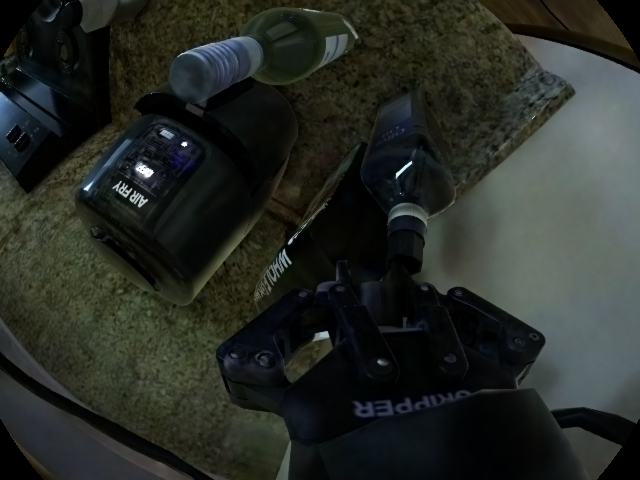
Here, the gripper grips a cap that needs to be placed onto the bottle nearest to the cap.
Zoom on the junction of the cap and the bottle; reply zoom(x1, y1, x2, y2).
zoom(310, 210, 440, 340)
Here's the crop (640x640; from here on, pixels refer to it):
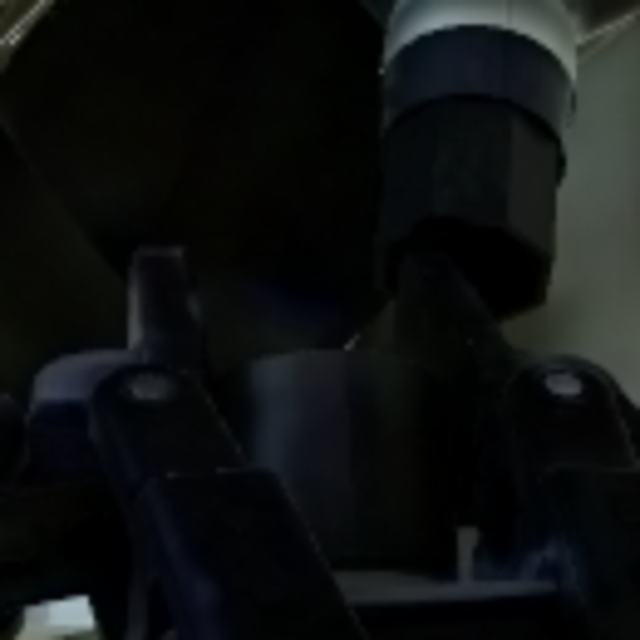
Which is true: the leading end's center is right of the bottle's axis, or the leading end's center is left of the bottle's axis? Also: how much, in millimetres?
Left, 17.0 mm
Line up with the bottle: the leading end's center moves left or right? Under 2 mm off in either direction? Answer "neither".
Right
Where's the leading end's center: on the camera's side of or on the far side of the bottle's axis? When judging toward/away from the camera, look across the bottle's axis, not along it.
Camera's side
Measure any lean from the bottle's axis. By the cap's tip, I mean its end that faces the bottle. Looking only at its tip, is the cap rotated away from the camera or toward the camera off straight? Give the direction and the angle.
Toward the camera, 7°
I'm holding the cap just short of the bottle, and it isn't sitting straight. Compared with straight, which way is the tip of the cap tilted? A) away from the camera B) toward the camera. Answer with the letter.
B
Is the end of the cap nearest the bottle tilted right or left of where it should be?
left
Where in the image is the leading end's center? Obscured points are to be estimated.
(314, 405)
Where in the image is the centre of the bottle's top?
(462, 274)
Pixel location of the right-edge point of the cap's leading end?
(442, 397)
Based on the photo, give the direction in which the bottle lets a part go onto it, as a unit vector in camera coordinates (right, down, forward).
[0.28, -0.73, 0.62]
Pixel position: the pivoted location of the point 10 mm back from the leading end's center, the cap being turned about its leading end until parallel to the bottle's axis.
(301, 475)
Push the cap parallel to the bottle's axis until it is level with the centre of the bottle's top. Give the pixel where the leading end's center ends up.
(345, 236)
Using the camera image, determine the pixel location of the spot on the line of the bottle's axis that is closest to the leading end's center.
(444, 444)
